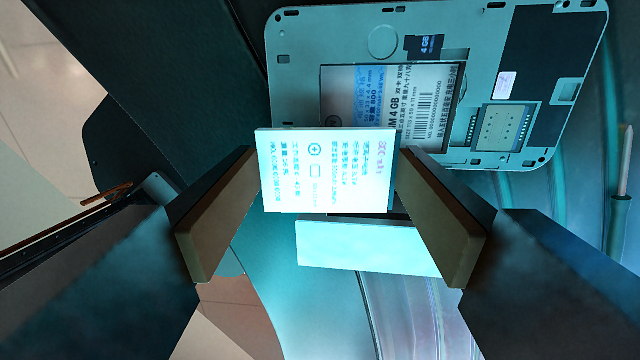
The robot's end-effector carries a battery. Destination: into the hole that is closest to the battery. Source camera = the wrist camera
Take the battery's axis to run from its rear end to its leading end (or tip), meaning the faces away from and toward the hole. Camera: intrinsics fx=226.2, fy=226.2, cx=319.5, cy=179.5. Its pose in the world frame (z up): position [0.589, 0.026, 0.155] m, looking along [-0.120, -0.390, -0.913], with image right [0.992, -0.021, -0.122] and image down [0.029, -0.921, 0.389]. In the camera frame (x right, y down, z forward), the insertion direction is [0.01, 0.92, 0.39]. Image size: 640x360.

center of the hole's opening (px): (388, 215)
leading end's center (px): (327, 210)
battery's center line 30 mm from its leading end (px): (326, 137)
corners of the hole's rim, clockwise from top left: (327, 209), (451, 216), (457, 223), (325, 215)
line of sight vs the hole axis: 59°
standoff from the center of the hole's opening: 4 mm
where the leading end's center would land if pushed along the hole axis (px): (327, 218)

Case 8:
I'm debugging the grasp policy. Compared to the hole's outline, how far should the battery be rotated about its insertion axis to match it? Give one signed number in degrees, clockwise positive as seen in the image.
5°

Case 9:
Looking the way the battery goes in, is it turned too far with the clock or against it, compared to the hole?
Against it

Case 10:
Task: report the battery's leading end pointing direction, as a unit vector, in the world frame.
[0.00, -1.00, 0.01]

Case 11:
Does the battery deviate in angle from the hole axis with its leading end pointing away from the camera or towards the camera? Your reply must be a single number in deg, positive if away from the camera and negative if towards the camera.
-1

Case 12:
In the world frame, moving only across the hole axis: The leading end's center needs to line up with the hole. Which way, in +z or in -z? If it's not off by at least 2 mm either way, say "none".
-z

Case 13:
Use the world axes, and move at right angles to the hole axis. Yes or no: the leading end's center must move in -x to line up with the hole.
no

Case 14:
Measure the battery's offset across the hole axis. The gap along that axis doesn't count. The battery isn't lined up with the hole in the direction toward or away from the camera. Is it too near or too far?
Too near

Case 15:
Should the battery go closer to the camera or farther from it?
Farther

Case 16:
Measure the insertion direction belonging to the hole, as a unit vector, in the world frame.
[-0.01, -1.00, 0.00]

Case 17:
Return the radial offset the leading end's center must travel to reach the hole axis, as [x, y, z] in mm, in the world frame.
[25.3, -0.2, -4.3]
